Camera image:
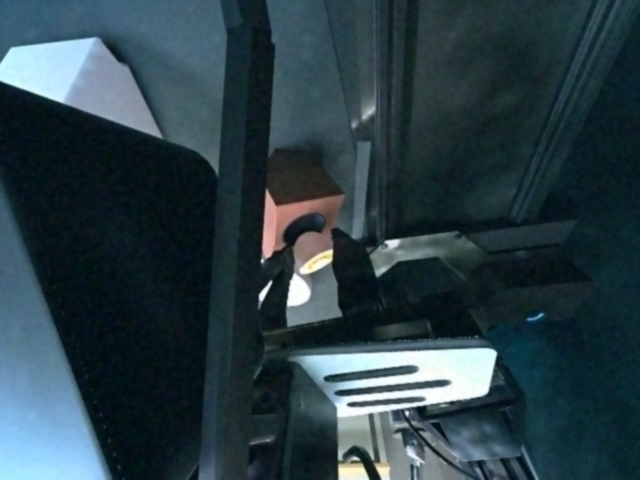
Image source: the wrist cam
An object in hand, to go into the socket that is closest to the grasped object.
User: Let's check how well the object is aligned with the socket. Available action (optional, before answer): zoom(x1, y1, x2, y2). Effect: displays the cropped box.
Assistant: zoom(240, 180, 340, 280)
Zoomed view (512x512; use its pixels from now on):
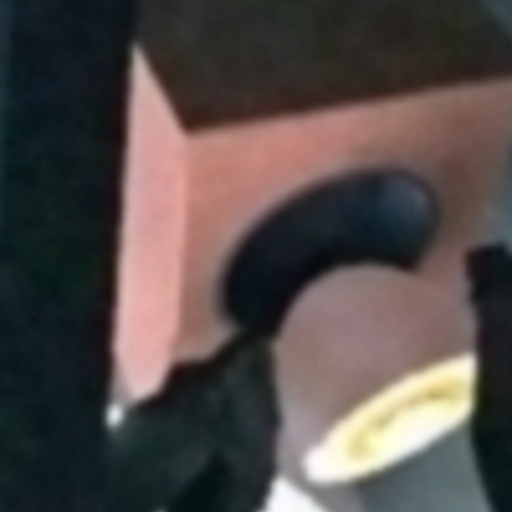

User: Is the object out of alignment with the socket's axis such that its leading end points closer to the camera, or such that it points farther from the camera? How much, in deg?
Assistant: 9° closer

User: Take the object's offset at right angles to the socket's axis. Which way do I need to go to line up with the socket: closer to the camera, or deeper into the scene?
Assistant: Closer to the camera.

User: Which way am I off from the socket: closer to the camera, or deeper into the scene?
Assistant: Deeper into the scene.

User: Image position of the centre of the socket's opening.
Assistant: (330, 261)

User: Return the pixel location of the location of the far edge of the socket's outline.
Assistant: (360, 313)

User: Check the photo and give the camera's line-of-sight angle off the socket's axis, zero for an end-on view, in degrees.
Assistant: 55

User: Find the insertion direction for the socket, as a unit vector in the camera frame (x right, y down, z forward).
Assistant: [-0.46, -0.73, 0.51]

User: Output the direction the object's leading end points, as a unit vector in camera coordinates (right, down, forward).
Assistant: [-0.48, -0.79, 0.37]

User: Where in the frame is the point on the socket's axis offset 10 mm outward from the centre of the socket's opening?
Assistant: (355, 303)

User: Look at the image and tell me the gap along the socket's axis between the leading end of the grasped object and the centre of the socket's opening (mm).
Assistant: 0.8

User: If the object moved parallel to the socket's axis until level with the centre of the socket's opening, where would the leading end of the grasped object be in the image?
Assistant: (324, 280)
